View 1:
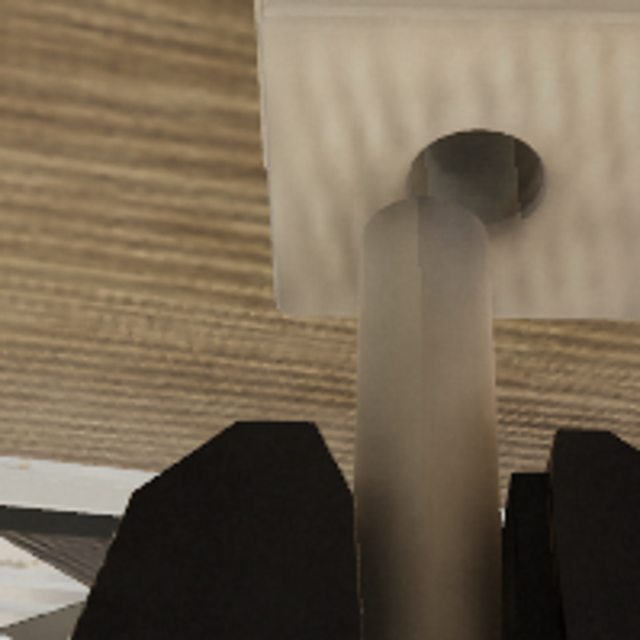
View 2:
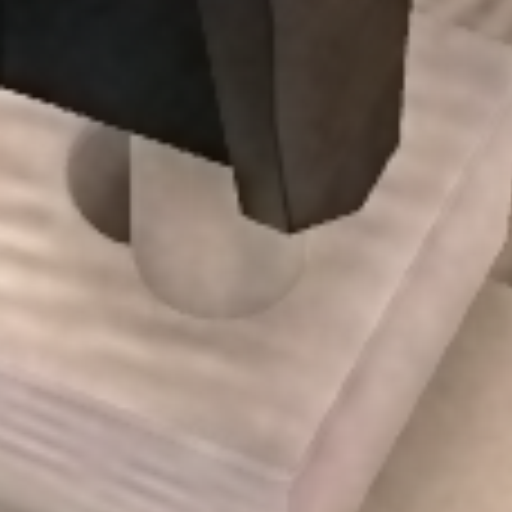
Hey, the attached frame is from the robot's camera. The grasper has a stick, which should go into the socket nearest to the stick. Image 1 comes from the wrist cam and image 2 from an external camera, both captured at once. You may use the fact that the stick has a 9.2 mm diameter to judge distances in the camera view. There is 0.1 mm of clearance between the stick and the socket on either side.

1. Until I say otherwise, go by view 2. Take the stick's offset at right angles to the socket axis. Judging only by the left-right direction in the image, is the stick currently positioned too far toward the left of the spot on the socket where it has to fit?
No
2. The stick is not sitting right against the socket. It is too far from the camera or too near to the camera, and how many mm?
Too near to the camera, by 5.4 mm.
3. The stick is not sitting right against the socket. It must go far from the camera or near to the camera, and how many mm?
Far from the camera, by 5.4 mm.
